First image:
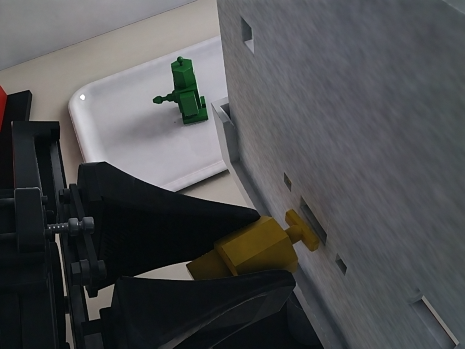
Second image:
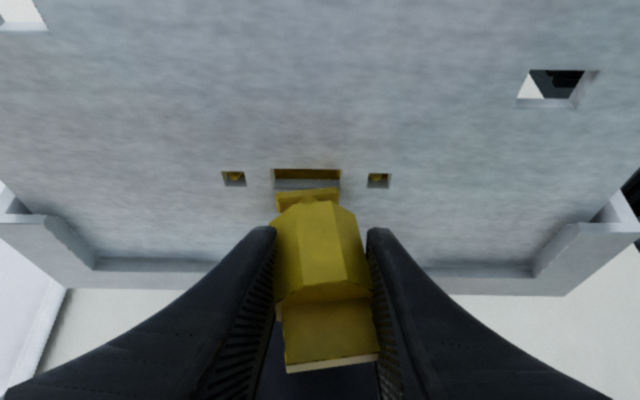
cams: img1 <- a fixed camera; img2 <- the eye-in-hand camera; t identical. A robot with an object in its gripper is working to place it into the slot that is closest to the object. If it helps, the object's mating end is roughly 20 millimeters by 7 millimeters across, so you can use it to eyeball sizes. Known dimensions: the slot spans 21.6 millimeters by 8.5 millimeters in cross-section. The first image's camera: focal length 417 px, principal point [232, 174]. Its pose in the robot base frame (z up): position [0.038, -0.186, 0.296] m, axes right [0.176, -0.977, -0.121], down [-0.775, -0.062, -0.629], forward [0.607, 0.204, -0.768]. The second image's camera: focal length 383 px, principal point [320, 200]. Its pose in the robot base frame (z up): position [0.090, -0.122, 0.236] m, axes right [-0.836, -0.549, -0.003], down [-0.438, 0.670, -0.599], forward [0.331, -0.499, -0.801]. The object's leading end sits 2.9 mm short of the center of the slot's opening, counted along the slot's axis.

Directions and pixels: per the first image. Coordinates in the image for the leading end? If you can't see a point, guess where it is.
[305, 227]

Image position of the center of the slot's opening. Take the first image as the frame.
[312, 219]

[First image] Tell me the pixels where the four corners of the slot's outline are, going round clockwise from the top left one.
[300, 195], [325, 234], [324, 245], [299, 207]

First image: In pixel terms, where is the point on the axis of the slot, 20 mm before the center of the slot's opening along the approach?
[269, 237]

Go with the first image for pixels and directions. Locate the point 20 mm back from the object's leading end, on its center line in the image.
[267, 249]

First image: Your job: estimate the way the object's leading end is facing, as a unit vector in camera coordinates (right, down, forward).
[0.86, -0.43, 0.30]

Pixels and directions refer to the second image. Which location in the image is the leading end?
[306, 194]

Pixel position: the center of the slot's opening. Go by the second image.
[306, 180]

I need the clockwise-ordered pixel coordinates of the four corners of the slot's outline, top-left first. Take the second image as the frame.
[271, 170], [340, 171], [339, 189], [273, 188]

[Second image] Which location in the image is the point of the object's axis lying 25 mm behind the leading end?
[317, 261]

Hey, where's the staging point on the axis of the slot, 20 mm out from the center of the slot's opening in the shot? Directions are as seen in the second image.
[303, 232]

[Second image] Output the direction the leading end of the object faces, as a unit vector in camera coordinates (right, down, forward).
[-0.14, -0.75, 0.64]

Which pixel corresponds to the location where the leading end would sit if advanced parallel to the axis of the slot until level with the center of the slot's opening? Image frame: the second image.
[307, 188]

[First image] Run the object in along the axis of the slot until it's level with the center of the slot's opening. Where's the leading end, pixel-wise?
[311, 225]

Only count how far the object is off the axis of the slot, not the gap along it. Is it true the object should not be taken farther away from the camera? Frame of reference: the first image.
Yes

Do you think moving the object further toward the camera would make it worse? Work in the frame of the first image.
No

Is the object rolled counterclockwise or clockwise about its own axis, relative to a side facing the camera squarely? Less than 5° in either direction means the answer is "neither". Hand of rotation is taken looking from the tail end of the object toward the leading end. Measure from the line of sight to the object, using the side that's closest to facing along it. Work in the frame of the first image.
counterclockwise

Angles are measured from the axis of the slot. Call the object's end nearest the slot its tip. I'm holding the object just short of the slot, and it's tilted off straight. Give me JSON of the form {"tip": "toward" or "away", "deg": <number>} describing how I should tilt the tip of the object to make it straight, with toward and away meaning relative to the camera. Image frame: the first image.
{"tip": "toward", "deg": 6}

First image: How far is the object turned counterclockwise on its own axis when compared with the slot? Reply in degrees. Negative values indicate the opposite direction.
-1
